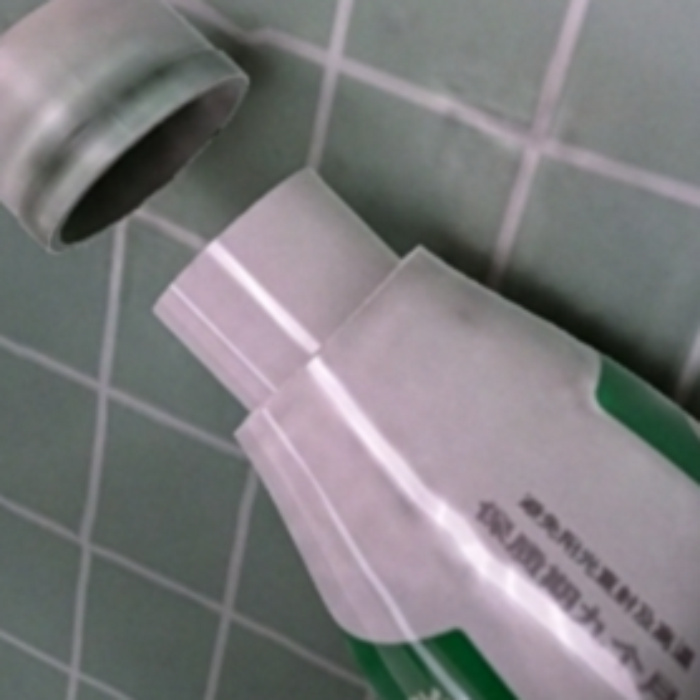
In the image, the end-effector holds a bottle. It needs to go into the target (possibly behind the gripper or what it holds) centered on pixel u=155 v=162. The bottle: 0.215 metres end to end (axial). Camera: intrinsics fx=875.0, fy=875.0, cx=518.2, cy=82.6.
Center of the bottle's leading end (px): [235, 238]
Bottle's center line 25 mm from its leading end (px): [352, 356]
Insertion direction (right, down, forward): [-0.72, -0.70, 0.00]
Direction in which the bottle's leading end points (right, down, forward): [-0.71, -0.71, 0.02]
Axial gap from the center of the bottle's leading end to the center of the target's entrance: 17.0 mm
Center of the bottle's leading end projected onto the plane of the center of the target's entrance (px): [154, 159]
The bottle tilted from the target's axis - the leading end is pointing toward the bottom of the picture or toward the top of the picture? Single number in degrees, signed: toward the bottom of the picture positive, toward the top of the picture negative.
-1.2
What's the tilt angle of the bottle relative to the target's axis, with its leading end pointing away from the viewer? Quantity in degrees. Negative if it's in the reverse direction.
0.6
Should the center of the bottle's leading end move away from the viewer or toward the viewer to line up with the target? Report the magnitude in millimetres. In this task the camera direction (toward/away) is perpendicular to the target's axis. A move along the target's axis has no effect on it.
2.0 mm away
